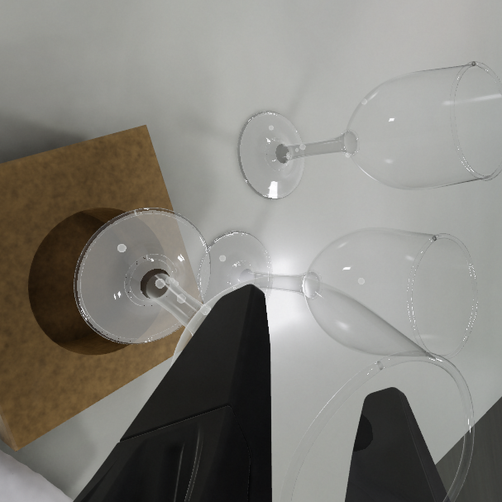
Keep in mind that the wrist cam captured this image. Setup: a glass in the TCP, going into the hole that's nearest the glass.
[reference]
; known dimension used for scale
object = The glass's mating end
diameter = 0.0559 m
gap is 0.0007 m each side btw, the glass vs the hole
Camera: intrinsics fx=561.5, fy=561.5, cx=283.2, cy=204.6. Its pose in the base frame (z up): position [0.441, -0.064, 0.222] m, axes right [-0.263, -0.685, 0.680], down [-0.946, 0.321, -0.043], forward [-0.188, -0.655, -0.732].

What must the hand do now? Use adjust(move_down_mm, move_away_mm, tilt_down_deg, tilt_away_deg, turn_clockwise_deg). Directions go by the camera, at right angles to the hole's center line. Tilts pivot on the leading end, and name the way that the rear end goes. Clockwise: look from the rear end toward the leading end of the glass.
adjust(3.6, -13.2, -15, 7, 0)
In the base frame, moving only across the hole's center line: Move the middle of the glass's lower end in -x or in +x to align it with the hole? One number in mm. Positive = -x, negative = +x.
-3
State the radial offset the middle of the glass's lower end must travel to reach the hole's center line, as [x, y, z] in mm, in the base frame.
[3.3, 13.3, 0.0]
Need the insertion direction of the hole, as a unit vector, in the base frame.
[0.00, 0.00, -1.00]
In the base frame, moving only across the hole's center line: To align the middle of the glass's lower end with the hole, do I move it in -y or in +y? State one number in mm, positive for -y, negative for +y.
-13
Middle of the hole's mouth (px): (104, 280)
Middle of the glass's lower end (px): (145, 275)
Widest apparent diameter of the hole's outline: 150 px
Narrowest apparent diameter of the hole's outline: 137 px
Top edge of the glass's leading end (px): (162, 207)
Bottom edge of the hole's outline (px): (92, 355)
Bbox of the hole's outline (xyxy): [28, 207, 168, 355]
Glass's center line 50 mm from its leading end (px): (197, 319)
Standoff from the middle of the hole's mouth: 8 mm
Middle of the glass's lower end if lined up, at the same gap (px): (113, 281)
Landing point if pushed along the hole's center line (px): (135, 274)
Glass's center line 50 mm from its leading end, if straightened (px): (220, 282)
